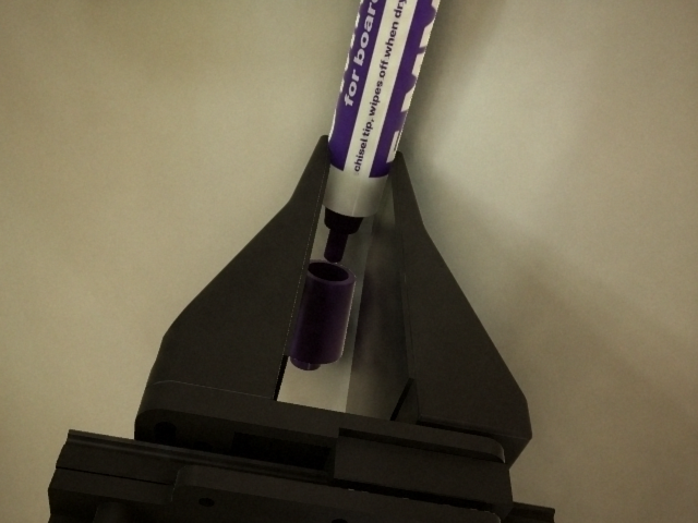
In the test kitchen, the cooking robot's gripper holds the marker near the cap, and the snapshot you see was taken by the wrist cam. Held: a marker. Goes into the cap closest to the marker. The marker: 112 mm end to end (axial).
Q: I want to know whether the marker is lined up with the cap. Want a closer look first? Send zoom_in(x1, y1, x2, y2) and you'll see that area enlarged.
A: zoom_in(260, 150, 410, 300)
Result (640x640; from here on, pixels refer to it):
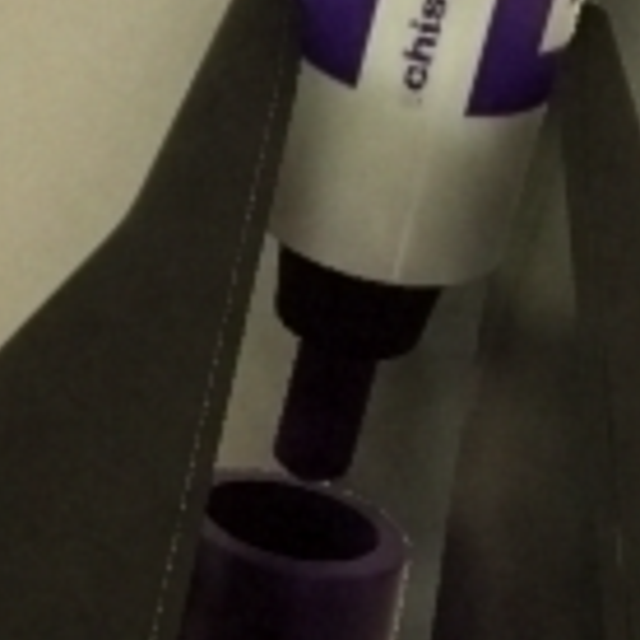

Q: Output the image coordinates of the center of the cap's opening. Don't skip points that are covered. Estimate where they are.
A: (290, 519)

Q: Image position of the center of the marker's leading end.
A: (304, 484)

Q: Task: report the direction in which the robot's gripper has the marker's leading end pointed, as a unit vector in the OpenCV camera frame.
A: [-0.23, 0.82, 0.52]

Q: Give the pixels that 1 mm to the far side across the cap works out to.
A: 6.4

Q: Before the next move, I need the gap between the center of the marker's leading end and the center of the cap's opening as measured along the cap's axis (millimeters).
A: 1.2

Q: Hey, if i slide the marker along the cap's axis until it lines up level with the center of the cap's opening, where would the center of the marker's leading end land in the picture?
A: (300, 500)

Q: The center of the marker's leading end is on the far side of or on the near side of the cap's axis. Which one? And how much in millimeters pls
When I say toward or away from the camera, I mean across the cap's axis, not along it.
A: 3.3 mm to the far side

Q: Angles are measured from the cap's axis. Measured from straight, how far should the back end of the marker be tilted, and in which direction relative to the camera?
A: 10°, away from the camera

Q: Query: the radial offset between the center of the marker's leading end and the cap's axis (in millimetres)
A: 3.3
